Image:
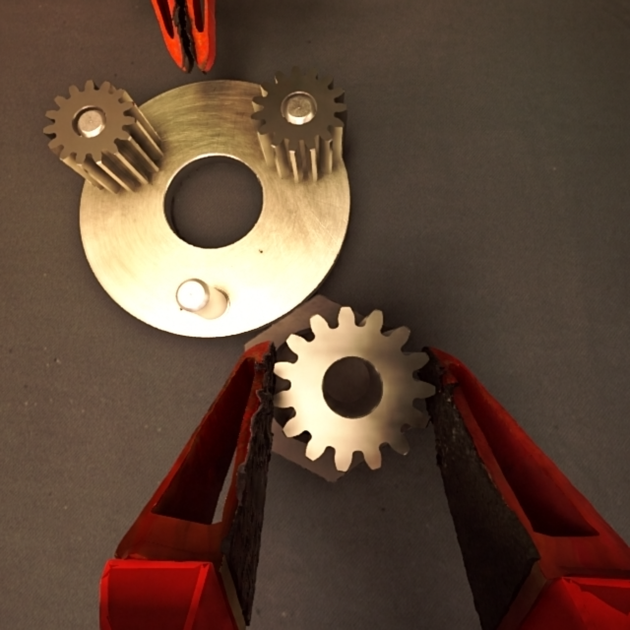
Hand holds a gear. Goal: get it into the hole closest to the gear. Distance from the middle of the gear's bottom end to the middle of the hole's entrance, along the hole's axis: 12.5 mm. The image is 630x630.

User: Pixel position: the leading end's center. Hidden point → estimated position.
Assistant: (346, 378)
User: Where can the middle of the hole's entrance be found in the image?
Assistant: (325, 384)
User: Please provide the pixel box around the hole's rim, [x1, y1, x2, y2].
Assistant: [266, 324, 386, 447]
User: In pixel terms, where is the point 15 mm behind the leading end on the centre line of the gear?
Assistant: (349, 383)
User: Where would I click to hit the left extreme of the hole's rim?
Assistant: (265, 384)
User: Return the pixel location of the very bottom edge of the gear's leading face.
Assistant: (347, 445)
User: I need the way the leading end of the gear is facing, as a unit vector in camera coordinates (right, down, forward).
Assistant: [0.04, 0.10, 0.99]
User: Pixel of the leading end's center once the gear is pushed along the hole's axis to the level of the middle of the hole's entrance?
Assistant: (344, 377)
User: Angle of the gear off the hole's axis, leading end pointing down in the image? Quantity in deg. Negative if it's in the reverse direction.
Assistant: -3
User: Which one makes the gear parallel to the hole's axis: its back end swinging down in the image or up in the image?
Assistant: up
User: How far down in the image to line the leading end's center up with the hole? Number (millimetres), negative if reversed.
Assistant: 2.6
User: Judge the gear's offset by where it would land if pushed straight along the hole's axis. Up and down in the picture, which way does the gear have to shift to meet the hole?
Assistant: Down
